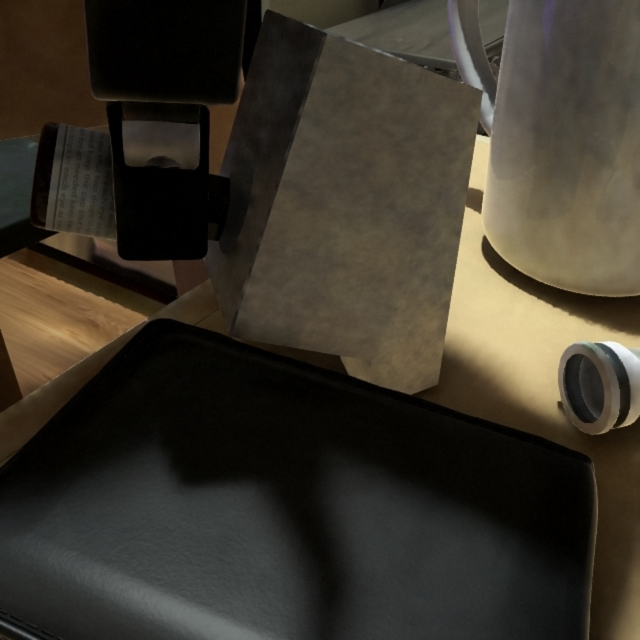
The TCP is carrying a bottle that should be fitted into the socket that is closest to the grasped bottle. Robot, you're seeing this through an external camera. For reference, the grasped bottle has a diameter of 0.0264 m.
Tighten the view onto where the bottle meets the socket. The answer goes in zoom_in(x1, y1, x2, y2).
zoom_in(0, 80, 340, 420)
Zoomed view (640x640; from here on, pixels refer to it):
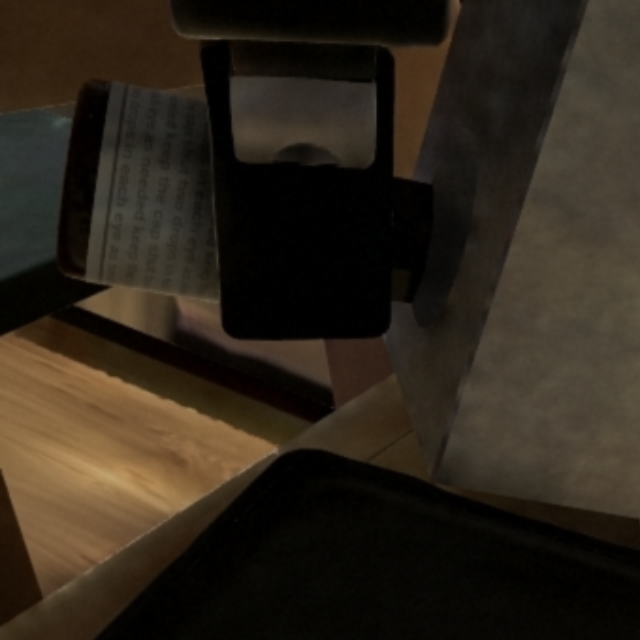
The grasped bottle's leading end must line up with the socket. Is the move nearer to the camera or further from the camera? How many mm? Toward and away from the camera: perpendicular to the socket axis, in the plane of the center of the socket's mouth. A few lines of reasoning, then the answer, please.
Leading end at (418, 242), socket at (442, 228)
Gap along the axis ≈ 2.5 mm
Pushed straight in, it lands at (435, 246)
Its miss has a component of 3.1 px further from the camera
Scale that way ≈ 1.69 px/mm
Offset = 3.1 / 1.69 = 1.8 mm
Answer: nearer, 1.8 mm
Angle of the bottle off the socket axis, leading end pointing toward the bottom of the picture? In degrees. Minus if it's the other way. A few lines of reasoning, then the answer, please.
Leading end at (418, 242)
30 mm back along its center line: (202, 201)
If it were straight, that would be at (204, 190)
The difference has a component of 11.2 px toward the bottom of the picture
At about 7.46 px/mm, that's 11.2 / 7.46 = 1.5 mm
Its rear end leans asin(1.5 / 30) = 3° that way, so its leading end points toward the top of the picture
Answer: -3
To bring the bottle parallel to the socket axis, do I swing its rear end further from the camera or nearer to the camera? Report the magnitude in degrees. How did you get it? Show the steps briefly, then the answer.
If it were straight, the bottle would be seen about 77° from end-on
It's seen about 78° from end-on
Its rear end leans 78 - 77 = 1° further from the camera, so its leading end points nearer to the camera
Answer: nearer, 1°
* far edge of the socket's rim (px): (420, 223)
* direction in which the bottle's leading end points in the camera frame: [0.93, 0.13, 0.35]
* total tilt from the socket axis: 3°
